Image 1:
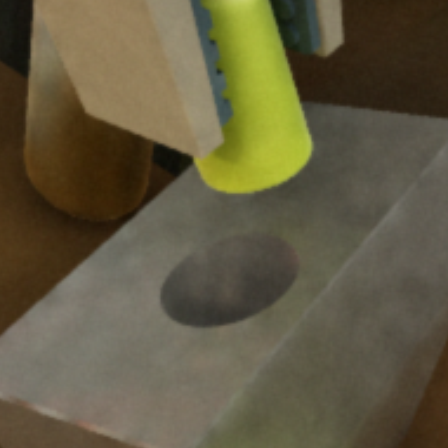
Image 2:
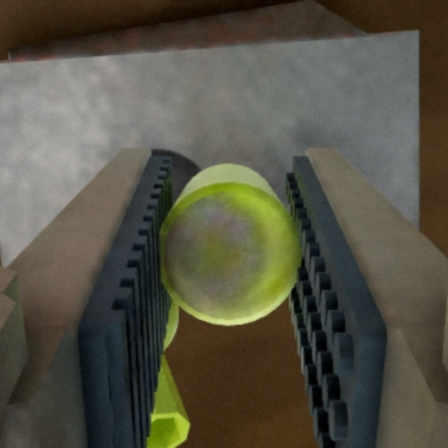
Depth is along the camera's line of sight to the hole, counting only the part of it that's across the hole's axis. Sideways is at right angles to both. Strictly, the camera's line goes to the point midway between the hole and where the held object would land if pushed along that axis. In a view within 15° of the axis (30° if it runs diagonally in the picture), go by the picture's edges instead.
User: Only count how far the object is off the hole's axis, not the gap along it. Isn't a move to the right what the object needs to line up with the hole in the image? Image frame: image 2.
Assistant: No
